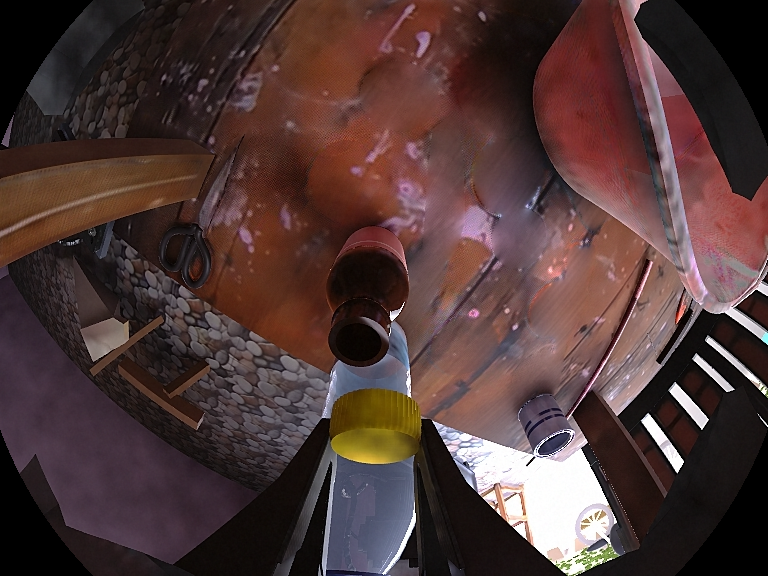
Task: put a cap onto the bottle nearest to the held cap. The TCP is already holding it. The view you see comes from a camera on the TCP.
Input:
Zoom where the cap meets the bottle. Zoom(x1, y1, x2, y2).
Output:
zoom(260, 260, 490, 490)
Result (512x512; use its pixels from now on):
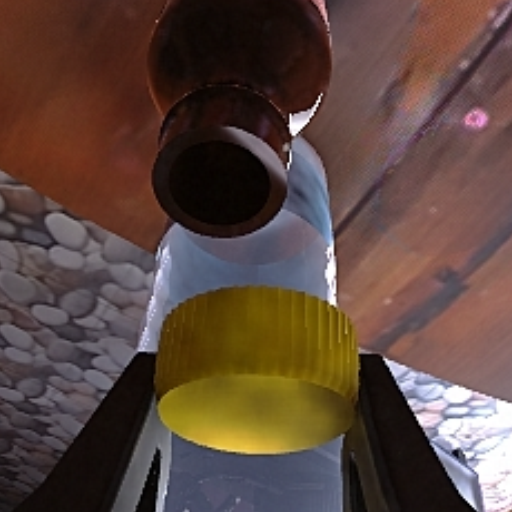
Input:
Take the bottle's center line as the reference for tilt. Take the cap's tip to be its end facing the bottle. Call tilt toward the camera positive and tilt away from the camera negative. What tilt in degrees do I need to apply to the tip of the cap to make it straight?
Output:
-10°
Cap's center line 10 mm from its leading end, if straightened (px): (256, 390)
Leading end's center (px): (258, 341)
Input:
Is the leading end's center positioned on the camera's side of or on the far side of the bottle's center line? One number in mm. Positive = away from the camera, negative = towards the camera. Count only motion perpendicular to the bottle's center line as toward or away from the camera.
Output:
11.0
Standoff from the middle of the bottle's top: 27.5 mm
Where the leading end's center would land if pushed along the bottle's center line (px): (263, 236)
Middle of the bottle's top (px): (219, 185)
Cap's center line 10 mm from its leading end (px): (256, 396)
